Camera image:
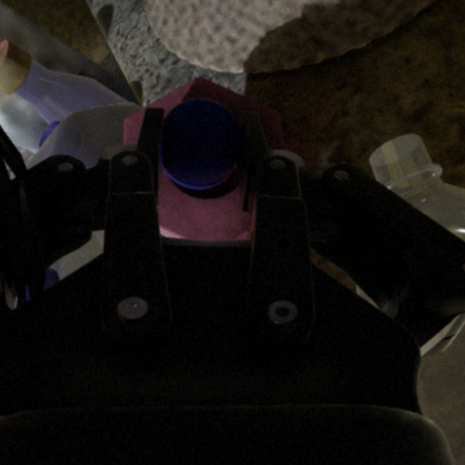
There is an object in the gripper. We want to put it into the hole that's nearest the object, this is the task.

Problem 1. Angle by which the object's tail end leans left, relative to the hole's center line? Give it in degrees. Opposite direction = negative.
2

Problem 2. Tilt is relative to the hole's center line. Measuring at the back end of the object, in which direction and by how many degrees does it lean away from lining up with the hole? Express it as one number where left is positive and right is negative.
+2°

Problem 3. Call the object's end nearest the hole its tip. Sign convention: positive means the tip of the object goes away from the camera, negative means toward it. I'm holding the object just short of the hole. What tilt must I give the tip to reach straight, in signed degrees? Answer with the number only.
7

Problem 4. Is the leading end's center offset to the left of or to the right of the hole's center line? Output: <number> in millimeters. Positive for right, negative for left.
-3.6
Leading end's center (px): (198, 154)
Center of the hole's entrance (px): (206, 158)
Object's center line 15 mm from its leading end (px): (200, 136)
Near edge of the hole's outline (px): (197, 198)
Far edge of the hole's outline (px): (215, 120)
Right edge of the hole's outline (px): (247, 167)
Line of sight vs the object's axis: 26°
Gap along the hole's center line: 4.7 mm
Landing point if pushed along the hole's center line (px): (197, 157)
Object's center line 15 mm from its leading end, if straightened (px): (201, 141)
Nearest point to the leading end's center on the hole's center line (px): (207, 154)
